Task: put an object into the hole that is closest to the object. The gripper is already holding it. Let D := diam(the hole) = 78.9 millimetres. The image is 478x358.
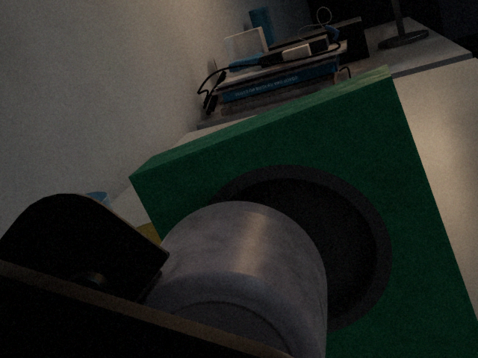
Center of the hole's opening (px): (290, 256)
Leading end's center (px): (237, 288)
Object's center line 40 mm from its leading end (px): (229, 321)
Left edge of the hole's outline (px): (210, 229)
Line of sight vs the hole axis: 31°
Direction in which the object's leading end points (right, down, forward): [0.06, -0.07, 1.00]
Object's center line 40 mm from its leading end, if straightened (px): (212, 350)
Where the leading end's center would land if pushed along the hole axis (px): (249, 255)
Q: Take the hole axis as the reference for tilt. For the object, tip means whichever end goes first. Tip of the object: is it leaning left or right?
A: Left.
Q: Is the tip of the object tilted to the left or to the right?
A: The tip is tilted to the left.
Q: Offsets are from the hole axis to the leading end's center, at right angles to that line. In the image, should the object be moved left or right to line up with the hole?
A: Right
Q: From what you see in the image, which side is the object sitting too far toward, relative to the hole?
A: The left
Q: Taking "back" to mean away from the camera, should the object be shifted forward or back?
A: forward
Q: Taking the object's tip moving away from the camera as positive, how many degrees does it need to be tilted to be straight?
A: -19°
